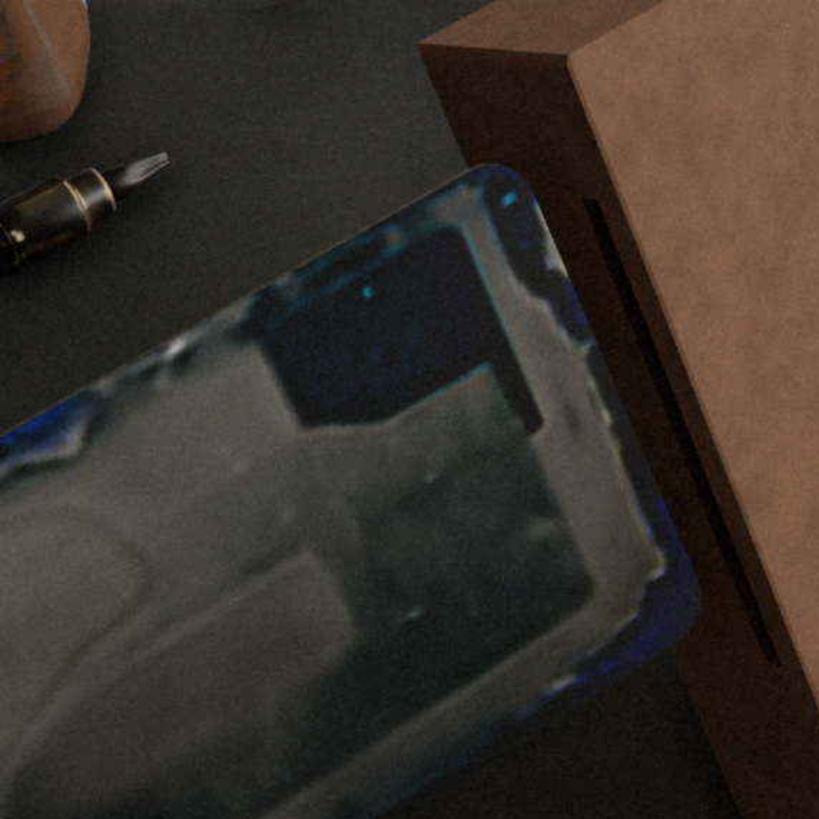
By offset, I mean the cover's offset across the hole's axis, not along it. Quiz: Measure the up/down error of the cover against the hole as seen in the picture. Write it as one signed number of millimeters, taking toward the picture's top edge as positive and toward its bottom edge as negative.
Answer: +11.2 mm
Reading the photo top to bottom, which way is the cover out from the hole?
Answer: Toward the top
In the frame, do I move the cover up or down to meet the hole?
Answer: down
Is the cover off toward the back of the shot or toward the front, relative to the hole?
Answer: Toward the front
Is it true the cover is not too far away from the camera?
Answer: Yes
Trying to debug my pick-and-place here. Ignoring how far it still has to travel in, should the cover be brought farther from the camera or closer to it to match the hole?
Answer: Farther
